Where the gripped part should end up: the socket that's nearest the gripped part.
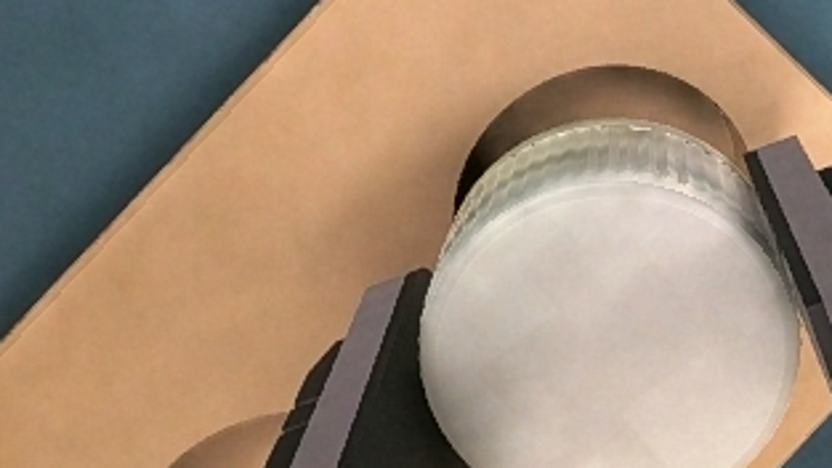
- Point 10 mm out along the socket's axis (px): (621, 242)
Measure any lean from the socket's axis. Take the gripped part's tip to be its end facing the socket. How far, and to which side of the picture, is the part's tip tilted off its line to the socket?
9° to the right
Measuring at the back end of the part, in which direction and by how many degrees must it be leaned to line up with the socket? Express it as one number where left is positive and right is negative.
-9°
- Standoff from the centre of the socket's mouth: 2.0 cm
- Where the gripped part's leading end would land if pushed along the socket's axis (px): (591, 216)
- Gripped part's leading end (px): (613, 277)
